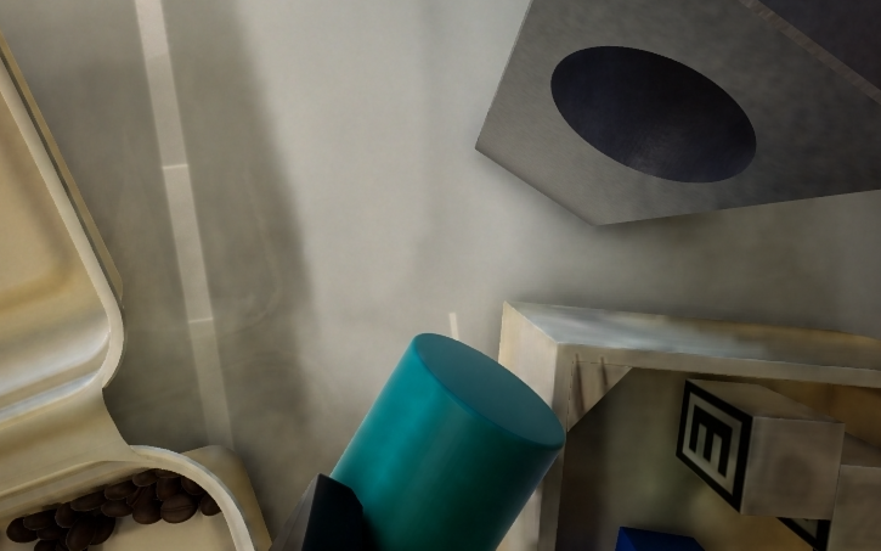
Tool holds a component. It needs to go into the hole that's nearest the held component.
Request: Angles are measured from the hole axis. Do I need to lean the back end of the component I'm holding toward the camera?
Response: Yes.

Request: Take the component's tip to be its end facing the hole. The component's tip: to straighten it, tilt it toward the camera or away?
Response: Away, by 4.4°.

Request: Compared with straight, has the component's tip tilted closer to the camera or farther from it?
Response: Closer to the camera.

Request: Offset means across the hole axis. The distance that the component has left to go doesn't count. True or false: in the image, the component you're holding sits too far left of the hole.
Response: False

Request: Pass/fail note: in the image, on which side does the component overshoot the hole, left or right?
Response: Right

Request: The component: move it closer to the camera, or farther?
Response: Farther

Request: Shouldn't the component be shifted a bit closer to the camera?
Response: No

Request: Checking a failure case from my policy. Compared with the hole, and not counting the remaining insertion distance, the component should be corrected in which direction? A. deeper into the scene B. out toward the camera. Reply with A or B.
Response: A
